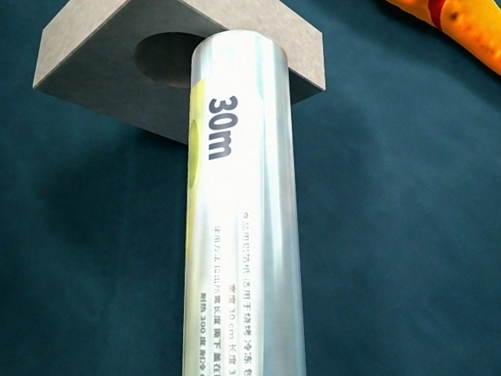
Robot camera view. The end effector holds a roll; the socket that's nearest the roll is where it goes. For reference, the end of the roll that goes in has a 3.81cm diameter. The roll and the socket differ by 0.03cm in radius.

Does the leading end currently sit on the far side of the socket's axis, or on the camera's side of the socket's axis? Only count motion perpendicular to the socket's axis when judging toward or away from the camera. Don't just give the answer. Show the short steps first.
Leading end at (239, 58), socket at (182, 62)
Gap along the axis ≈ 0.5 mm
Pushed straight in, it lands at (239, 57)
Its miss has a component of 9.6 px towards the camera
Scale that way ≈ 1.45 px/mm
Offset = 9.6 / 1.45 = 6.6 mm
Answer: camera's side

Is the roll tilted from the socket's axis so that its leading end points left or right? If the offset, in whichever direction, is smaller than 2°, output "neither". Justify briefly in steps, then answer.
Leading end at (239, 58)
50 mm back along its center line: (241, 174)
If it were straight, that would be at (238, 175)
The difference has a component of 2.7 px right
At about 2.76 px/mm, that's 2.7 / 2.76 = 1.0 mm
Its tail end leans asin(1.0 / 50) = 1° that way, so its leading end points left
Answer: neither

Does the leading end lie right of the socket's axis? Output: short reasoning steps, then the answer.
Leading end at (239, 58), socket at (182, 62)
Gap along the axis ≈ 0.5 mm
Pushed straight in, it lands at (239, 57)
Its miss has a component of 57.6 px right
Scale that way ≈ 2.51 px/mm
Offset = 57.6 / 2.51 = 22.9 mm
Answer: yes
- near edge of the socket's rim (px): (180, 32)
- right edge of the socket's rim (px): (230, 65)
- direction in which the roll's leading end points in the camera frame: [-0.03, -0.94, 0.34]
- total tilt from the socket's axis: 1°
